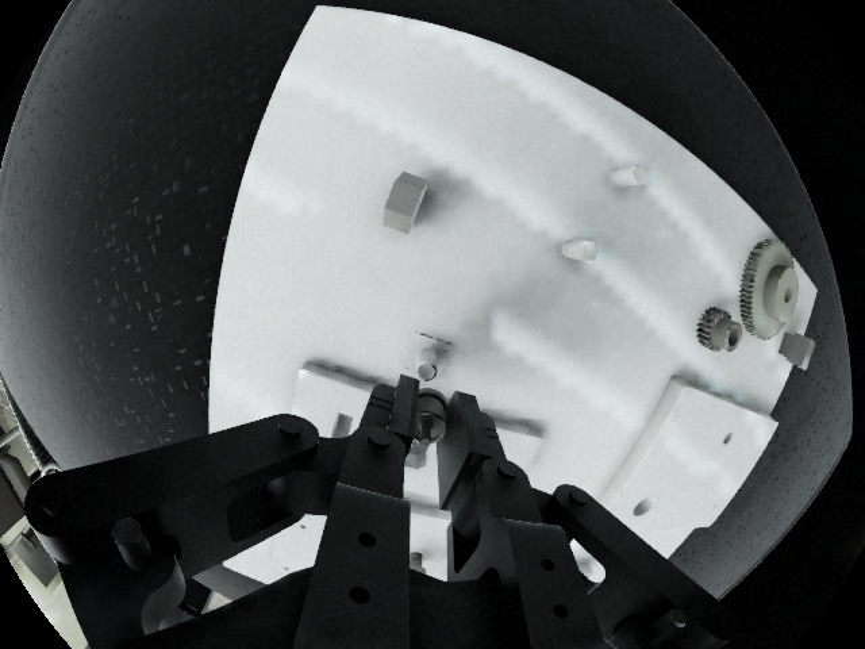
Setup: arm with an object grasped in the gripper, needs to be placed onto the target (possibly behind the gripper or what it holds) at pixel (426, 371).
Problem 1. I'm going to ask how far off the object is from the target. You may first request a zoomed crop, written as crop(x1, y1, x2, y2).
crop(350, 340, 490, 480)
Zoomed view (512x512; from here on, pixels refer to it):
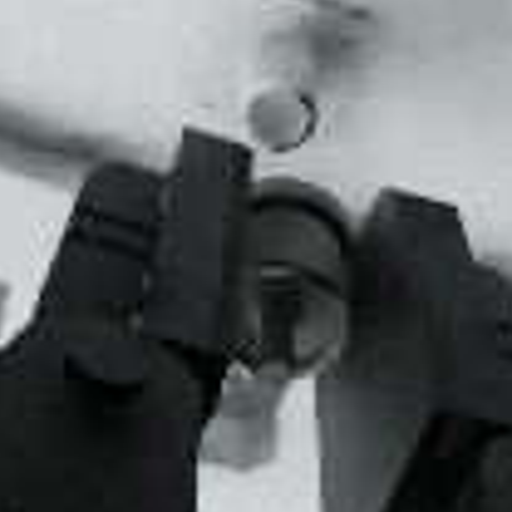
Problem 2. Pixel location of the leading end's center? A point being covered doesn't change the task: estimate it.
(281, 238)
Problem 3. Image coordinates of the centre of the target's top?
(278, 118)
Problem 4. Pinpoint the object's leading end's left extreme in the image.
(207, 237)
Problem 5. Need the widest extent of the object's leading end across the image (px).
148
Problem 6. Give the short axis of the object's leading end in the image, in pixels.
123
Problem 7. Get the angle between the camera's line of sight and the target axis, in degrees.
24
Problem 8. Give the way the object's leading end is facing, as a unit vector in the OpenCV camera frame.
[0.01, -0.32, 0.95]
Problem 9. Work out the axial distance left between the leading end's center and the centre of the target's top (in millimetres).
8.8
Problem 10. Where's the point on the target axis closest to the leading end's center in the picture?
(278, 154)
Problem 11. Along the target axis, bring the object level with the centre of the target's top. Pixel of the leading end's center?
(280, 198)
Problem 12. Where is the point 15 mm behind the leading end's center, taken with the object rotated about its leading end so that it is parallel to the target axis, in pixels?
(282, 319)
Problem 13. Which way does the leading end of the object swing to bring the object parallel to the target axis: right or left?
Left
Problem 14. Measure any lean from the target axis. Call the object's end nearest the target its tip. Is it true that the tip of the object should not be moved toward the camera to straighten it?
Yes
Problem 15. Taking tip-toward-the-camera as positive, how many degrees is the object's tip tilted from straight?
3 degrees
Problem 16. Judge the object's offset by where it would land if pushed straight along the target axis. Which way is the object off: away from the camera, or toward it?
away
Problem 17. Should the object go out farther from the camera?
No
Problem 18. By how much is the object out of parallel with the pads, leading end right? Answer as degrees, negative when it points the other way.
0
